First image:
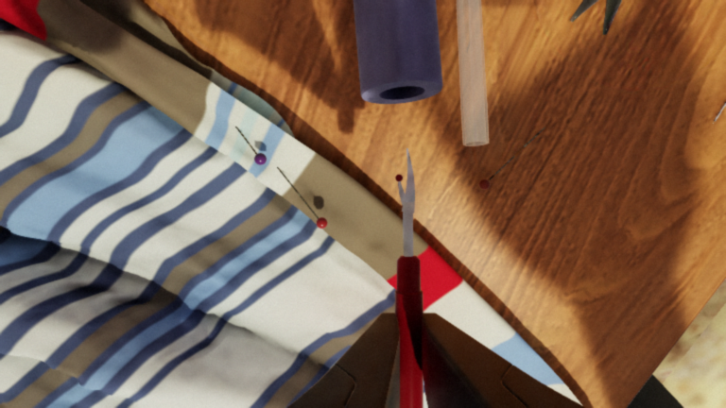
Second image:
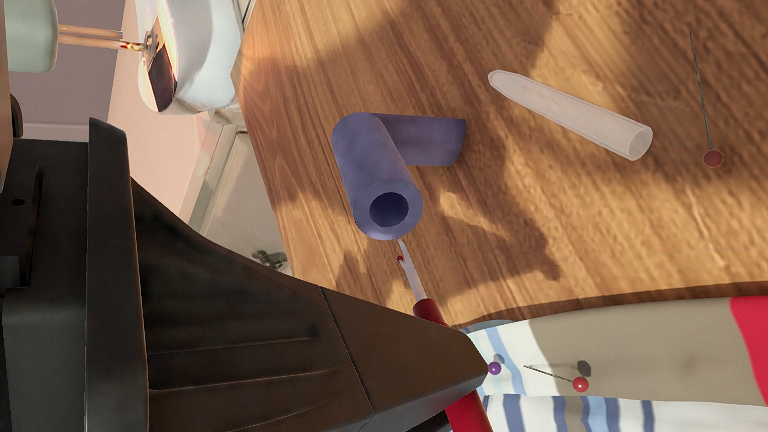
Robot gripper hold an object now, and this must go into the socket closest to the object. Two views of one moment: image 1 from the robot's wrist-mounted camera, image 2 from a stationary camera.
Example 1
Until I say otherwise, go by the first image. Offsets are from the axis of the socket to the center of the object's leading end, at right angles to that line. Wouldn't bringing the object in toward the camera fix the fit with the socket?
No
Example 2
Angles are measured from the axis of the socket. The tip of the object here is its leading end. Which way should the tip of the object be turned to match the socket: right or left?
Left
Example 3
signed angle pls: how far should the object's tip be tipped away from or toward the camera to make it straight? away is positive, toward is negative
+2°
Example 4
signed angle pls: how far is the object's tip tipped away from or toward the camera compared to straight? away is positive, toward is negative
-2°
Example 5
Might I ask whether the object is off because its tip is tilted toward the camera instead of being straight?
Yes
